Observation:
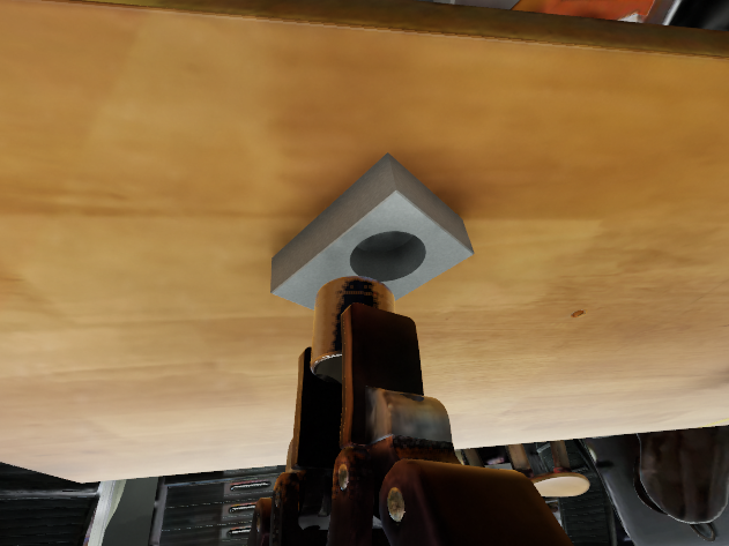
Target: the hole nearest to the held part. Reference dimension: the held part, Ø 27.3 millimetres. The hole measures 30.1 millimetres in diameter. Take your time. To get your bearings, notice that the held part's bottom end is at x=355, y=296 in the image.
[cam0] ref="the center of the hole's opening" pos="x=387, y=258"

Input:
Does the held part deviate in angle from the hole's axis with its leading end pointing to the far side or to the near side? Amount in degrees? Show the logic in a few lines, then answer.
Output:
Leading end at x=355, y=296
10 mm back along its center line: x=354, y=321
If it were straight, that would be at x=357, y=320
The difference has a component of 0.0 px to the far side
At about 1.51 px/mm, that's 0.0 / 1.51 = 0.0 mm
Its tail end leans asin(0.0 / 10) = 0° that way
So: 0 deg
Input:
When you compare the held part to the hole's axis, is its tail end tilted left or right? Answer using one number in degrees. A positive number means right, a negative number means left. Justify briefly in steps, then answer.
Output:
Leading end at x=355, y=296
10 mm back along its center line: x=354, y=321
If it were straight, that would be at x=357, y=320
The difference has a component of 3.0 px left
At about 2.99 px/mm, that's 3.0 / 2.99 = 1.0 mm
Its tail end leans asin(1.0 / 10) = 6° that way, so its leading end points right
So: -6
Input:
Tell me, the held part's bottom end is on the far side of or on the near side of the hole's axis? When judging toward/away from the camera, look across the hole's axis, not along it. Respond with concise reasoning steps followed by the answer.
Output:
Leading end at x=355, y=296, hole at x=387, y=258
Gap along the axis ≈ 20.2 mm
Pushed straight in, it lands at x=350, y=252
Its miss has a component of 12.0 px to the near side
Scale that way ≈ 1.68 px/mm
Offset = 12.0 / 1.68 = 7.1 mm
So: Near side
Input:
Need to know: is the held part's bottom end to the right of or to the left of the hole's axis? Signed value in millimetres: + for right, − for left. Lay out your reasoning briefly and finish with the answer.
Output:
Leading end at x=355, y=296, hole at x=387, y=258
Gap along the axis ≈ 20.2 mm
Pushed straight in, it lands at x=350, y=252
Its miss has a component of 36.4 px left
Scale that way ≈ 2.59 px/mm
Offset = 36.4 / 2.59 = 14.1 mm
So: -14.1
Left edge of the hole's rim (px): x=350, y=264
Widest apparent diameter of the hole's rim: 77 px
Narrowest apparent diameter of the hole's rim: 49 px
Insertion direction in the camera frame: [-0.10, -0.84, 0.54]
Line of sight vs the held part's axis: 57 deg
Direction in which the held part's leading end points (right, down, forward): [0.00, -0.85, 0.53]
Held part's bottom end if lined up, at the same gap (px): x=395, y=301
